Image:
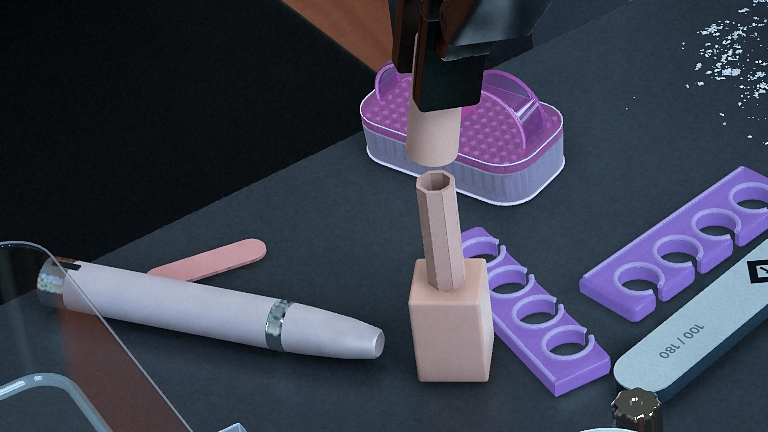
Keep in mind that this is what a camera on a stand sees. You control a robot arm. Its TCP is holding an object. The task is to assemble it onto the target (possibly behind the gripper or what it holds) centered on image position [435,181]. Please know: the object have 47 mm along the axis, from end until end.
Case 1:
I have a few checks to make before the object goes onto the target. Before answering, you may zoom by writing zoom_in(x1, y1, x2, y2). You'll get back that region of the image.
zoom_in(360, 90, 490, 220)
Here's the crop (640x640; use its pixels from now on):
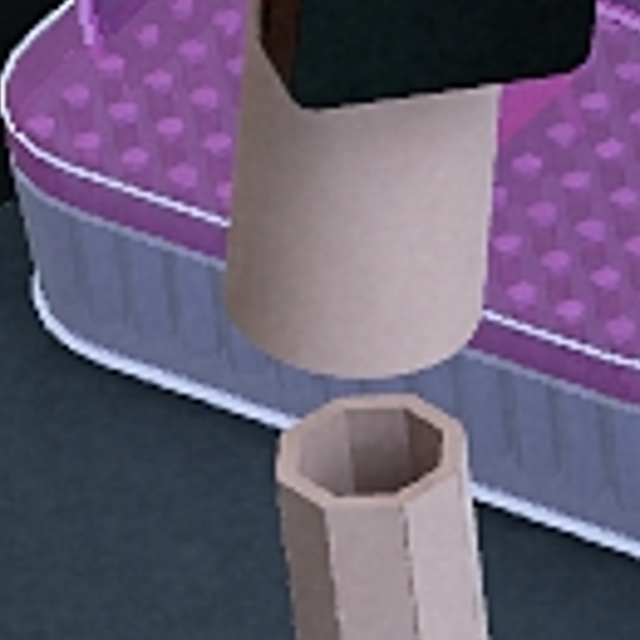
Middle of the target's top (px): (370, 451)
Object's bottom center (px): (352, 297)
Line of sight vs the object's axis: 52 deg
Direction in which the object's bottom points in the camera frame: [-0.05, 0.77, 0.63]
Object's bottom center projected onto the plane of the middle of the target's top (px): (371, 452)
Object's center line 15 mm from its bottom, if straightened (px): (331, 122)
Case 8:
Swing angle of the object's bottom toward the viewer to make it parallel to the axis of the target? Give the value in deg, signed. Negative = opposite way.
+2
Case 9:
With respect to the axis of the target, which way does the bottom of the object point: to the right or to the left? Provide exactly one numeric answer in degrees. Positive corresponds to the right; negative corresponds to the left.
-9
